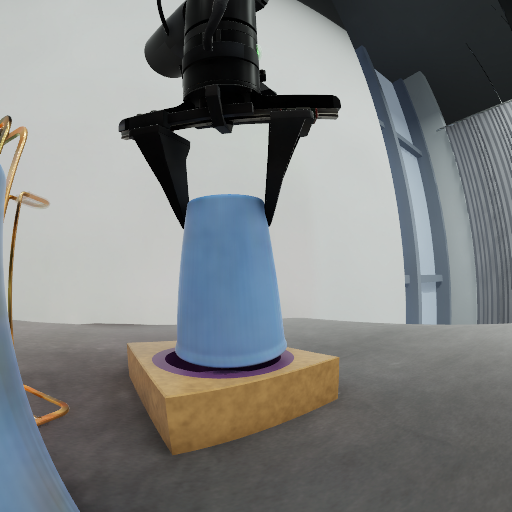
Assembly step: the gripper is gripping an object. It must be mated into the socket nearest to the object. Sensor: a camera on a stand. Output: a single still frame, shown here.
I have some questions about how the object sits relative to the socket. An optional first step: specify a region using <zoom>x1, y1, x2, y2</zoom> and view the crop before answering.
<zoom>80, 130, 330, 380</zoom>
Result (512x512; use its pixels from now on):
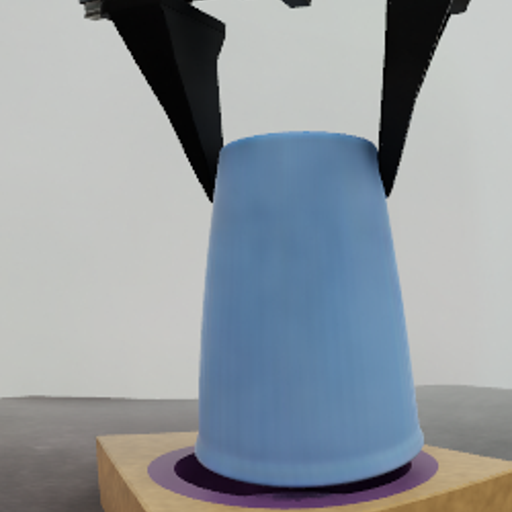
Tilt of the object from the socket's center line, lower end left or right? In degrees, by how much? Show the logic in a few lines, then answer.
Lower end at (309, 443)
50 mm back along its center line: (303, 308)
If it were straight, that would be at (306, 308)
The difference has a component of 3.9 px left
At about 2.77 px/mm, that's 3.9 / 2.77 = 1.4 mm
Its back end leans asin(1.4 / 50) = 2° that way, so its lower end points right
=> Right, 2 degrees
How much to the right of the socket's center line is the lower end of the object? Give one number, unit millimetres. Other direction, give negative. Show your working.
Lower end at (309, 443), socket at (292, 463)
Gap along the axis ≈ 7.9 mm
Pushed straight in, it lands at (309, 463)
Its miss has a component of 17.0 px right
Scale that way ≈ 2.71 px/mm
Offset = 17.0 / 2.71 = 6.3 mm
=> 6.3
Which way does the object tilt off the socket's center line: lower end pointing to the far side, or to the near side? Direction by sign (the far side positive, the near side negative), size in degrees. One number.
8
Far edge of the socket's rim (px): (293, 440)
